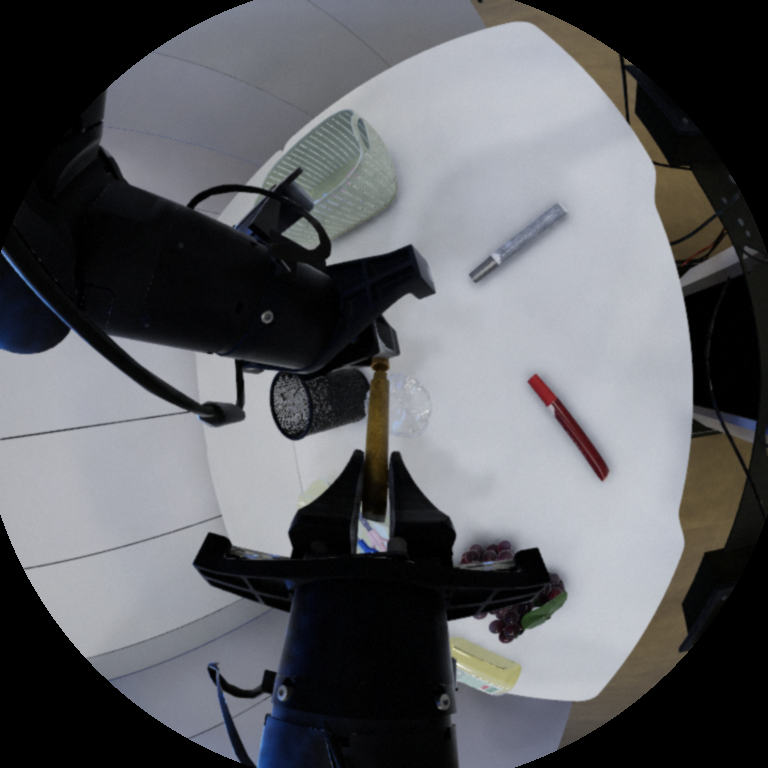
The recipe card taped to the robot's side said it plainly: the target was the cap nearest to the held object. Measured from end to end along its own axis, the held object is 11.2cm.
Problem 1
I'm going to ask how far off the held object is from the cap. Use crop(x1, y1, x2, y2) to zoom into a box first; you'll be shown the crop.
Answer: crop(330, 340, 430, 440)
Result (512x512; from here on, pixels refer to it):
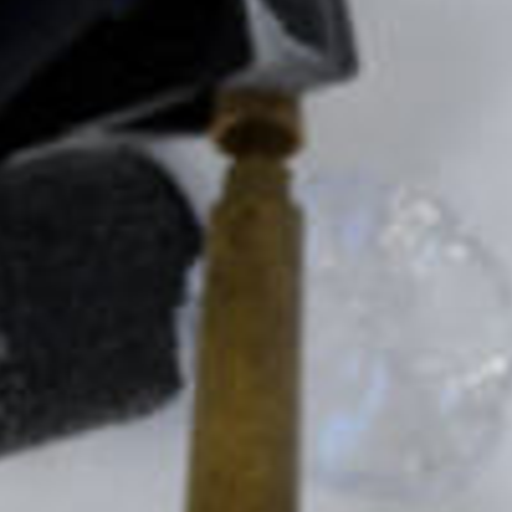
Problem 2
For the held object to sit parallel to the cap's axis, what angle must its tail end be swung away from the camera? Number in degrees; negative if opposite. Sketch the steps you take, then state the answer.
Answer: If it were straight, the held object would be seen about 57° from end-on
It's seen about 48° from end-on
Its tail end leans 57 - 48 = 9° closer to the camera, so its leading end points farther from the camera
So: 9
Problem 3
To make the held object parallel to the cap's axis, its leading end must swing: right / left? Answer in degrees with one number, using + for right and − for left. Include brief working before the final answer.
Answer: Leading end at (259, 153)
50 mm back along its center line: (246, 445)
If it were straight, that would be at (246, 472)
The difference has a component of 1.8 px left
At about 7.73 px/mm, that's 1.8 / 7.73 = 0.2 mm
Its tail end leans asin(0.2 / 50) = 0° that way
So: 0
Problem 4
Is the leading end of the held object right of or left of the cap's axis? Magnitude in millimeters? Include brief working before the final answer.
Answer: Leading end at (259, 153), cap at (257, 140)
Gap along the axis ≈ 2.5 mm
Pushed straight in, it lands at (260, 138)
Its miss has a component of 3.1 px right
Scale that way ≈ 6.7 px/mm
Offset = 3.1 / 6.7 = 0.5 mm
So: right, 0.5 mm
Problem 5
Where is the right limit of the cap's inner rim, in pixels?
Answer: (297, 141)
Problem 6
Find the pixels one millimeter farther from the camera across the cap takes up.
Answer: 3.7
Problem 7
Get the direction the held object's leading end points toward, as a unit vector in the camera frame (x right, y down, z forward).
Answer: [0.03, -0.77, 0.64]
